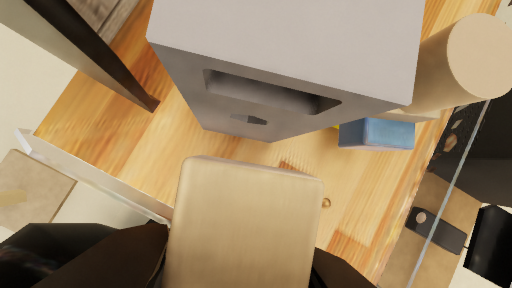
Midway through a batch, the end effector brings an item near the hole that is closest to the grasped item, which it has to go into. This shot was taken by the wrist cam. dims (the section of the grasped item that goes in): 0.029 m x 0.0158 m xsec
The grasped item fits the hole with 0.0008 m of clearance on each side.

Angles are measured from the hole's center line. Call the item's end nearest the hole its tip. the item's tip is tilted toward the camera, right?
yes
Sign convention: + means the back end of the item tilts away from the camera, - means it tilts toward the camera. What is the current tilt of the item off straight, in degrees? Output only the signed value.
+4
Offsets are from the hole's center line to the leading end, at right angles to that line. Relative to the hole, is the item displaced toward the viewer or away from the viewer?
Toward the viewer
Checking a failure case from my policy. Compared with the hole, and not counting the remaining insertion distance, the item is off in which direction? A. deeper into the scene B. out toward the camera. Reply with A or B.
B
